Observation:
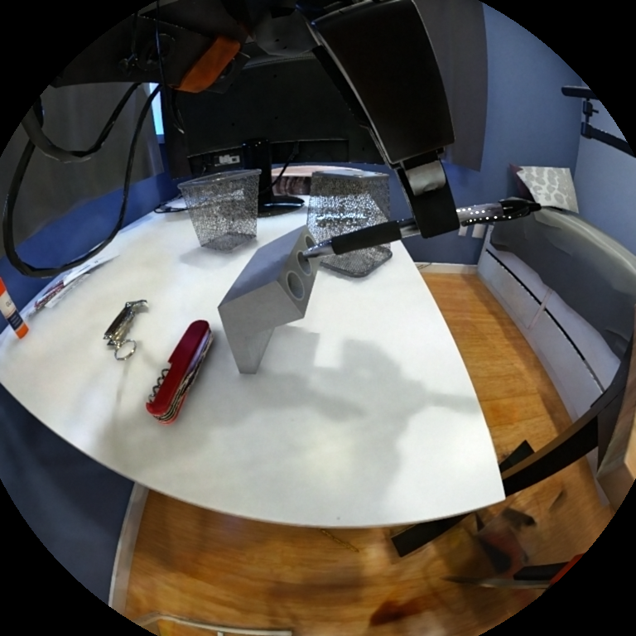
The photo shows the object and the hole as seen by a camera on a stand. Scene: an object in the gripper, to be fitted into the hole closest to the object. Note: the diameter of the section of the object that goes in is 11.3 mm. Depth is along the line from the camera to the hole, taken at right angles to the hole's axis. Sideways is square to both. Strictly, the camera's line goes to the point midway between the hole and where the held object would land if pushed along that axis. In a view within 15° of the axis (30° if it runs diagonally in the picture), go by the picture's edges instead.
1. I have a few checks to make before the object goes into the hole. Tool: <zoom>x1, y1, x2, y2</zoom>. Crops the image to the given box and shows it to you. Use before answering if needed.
<zoom>290, 220, 390, 320</zoom>
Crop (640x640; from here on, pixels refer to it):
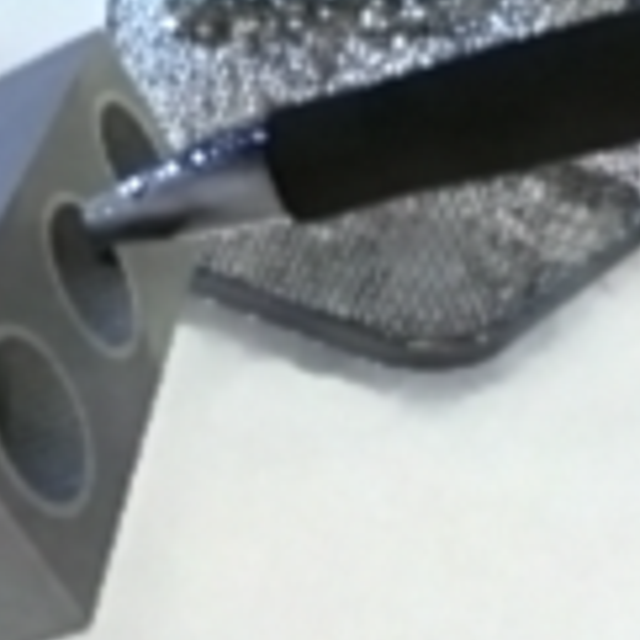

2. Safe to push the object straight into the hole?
Not yet. Swing the object's back end 6.5 deg toward the top of the picture, pivoting on its leading end. Shift the object 4.2 mm toward the bottom of the picture and 2.7 mm to the near side. Then slide it straight in.

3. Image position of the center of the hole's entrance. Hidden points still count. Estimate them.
[93, 274]

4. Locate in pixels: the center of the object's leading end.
[93, 224]

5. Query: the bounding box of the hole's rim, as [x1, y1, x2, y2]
[49, 202, 134, 347]

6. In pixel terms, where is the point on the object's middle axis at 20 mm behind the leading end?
[293, 166]

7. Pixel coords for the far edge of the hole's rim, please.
[120, 261]

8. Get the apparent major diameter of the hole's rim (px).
155

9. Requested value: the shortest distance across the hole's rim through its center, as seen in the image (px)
64

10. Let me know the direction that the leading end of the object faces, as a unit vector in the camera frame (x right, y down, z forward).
[-0.91, 0.17, 0.38]

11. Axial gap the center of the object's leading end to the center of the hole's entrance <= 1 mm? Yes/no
Yes

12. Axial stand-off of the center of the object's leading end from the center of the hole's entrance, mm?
0.8 mm

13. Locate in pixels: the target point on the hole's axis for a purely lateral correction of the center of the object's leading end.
[100, 271]

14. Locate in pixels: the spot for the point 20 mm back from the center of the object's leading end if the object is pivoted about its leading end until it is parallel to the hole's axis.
[282, 143]

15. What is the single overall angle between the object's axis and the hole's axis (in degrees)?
6.7
